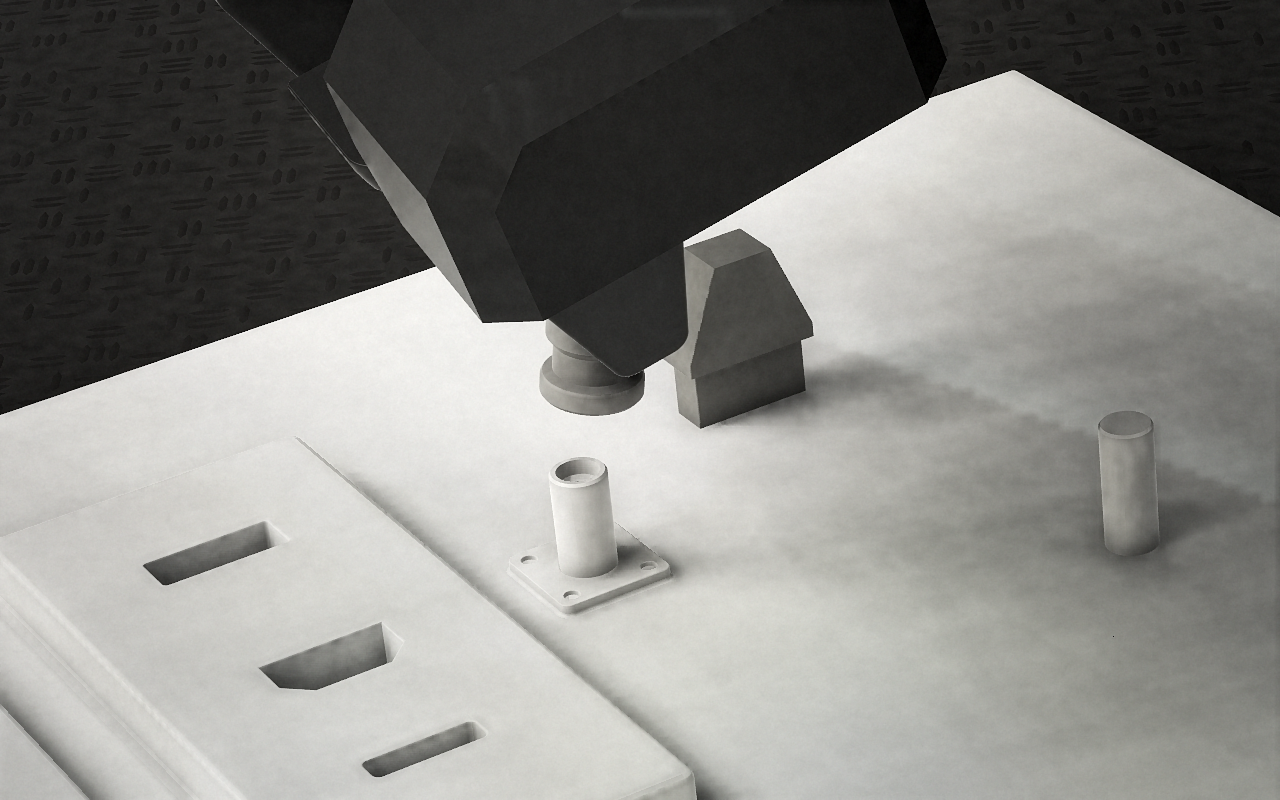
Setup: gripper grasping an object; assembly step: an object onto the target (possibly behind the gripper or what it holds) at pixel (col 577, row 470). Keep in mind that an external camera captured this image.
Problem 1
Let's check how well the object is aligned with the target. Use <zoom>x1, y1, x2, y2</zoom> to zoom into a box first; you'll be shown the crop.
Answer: <zoom>530, 320, 720, 510</zoom>
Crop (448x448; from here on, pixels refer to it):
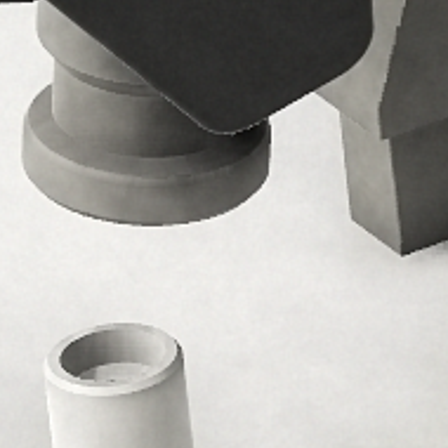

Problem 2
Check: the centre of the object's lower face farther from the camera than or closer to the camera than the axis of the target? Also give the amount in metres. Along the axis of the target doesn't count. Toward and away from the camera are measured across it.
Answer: 0.0011 m farther

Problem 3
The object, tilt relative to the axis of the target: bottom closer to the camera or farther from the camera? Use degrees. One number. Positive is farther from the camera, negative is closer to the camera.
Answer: 1

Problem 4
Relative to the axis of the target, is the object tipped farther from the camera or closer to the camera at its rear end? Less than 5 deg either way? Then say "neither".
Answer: neither

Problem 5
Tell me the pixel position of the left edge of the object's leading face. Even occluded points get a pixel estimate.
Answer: [21, 168]

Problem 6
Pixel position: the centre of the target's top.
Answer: [112, 354]

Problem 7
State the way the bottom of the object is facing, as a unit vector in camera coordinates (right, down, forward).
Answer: [-0.04, 0.87, 0.48]

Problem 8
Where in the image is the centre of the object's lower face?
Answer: [145, 169]

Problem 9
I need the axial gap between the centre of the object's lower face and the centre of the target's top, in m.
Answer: 0.0114

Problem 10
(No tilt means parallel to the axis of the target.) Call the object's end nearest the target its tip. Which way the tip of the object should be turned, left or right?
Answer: It should be turned to the right.

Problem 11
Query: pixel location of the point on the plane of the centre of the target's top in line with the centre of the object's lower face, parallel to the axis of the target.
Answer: [165, 339]

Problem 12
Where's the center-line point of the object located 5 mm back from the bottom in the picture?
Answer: [148, 94]

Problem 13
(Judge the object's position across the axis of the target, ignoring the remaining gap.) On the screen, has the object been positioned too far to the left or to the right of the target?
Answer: It has been positioned too far to the right.

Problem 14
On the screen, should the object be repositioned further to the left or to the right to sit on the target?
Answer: It should be repositioned further to the left.
